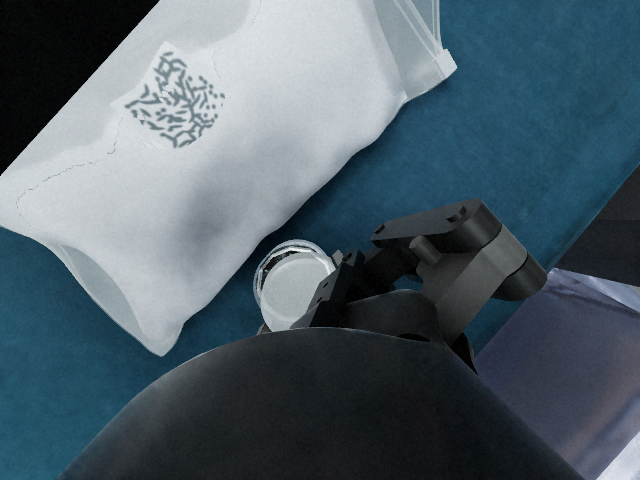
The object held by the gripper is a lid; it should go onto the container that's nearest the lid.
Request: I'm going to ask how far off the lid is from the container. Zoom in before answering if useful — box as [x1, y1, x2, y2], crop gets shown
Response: [190, 200, 390, 400]
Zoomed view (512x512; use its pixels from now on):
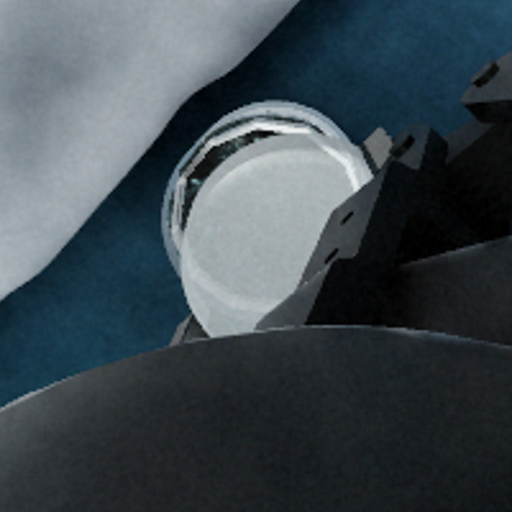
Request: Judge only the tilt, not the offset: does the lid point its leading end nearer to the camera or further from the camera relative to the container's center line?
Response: nearer
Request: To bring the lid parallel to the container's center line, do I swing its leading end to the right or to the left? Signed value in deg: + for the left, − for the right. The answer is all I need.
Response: -5
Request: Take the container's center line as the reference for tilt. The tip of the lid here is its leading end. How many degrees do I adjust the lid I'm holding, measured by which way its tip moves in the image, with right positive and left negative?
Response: 5°
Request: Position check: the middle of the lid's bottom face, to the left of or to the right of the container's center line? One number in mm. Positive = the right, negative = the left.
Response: 7.9
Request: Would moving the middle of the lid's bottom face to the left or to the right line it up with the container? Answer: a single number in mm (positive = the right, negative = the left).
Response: -7.9
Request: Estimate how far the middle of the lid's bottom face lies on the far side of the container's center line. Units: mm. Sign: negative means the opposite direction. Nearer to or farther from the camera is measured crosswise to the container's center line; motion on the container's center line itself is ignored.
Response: 3.8
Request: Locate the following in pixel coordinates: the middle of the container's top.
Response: (269, 219)
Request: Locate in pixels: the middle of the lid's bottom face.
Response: (299, 242)
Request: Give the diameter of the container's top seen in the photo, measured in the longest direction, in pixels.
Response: 195
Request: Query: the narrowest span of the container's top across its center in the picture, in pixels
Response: 188
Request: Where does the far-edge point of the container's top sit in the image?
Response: (259, 313)
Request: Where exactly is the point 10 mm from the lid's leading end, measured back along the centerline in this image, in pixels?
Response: (303, 259)
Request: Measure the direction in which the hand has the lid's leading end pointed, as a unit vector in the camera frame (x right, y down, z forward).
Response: [-0.12, -0.19, 0.98]
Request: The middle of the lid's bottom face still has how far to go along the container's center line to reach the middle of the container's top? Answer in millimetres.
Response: 3.4 mm
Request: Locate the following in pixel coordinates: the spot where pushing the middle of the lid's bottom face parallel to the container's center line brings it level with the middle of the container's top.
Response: (300, 238)
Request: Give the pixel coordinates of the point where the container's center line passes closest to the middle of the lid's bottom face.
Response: (268, 223)
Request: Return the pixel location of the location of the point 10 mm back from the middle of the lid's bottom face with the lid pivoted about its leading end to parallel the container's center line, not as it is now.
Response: (299, 255)
